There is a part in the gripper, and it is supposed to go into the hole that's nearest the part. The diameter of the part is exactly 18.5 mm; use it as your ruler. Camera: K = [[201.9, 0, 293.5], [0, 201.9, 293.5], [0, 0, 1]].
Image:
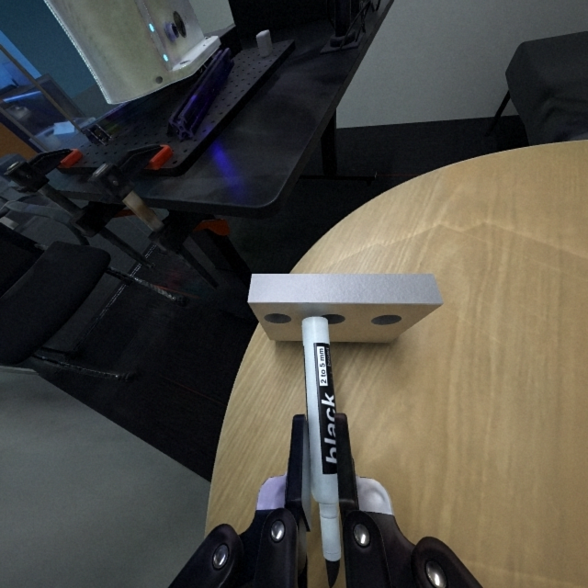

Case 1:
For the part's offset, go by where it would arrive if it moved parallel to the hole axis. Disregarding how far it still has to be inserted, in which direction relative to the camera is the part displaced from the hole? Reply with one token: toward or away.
toward

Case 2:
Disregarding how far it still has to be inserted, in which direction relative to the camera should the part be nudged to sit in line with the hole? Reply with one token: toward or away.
away

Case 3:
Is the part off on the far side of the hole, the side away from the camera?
No

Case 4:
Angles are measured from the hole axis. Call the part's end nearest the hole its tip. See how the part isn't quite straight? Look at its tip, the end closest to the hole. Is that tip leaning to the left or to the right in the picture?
Left

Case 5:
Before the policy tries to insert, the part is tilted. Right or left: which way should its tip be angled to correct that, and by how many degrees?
Right, 3.2 degrees

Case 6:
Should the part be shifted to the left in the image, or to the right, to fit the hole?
It should be shifted to the right.

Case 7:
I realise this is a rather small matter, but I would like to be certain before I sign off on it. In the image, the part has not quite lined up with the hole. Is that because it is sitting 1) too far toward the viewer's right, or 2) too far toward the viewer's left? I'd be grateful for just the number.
2

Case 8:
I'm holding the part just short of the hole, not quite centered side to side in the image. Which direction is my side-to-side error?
Leftward.
